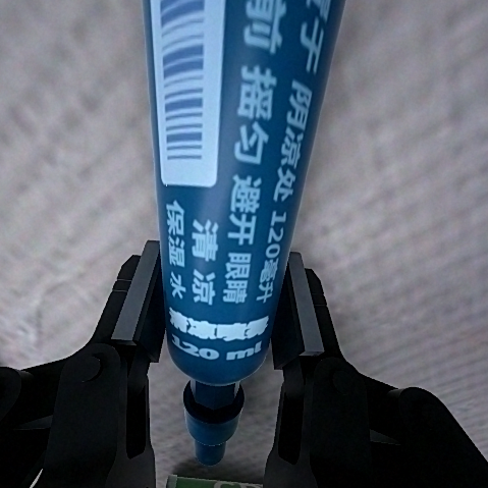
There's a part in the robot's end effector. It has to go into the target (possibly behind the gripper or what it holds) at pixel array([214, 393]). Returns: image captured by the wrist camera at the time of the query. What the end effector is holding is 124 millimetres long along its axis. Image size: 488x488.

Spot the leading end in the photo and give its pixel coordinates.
(214, 387)
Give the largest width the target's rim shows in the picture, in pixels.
52 px
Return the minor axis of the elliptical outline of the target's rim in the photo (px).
45 px
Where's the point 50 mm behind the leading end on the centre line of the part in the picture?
(222, 288)
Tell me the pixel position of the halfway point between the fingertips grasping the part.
(222, 273)
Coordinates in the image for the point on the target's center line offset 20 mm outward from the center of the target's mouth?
(216, 360)
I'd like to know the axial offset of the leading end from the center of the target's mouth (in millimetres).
2 mm
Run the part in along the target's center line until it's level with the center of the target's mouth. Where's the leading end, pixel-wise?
(214, 390)
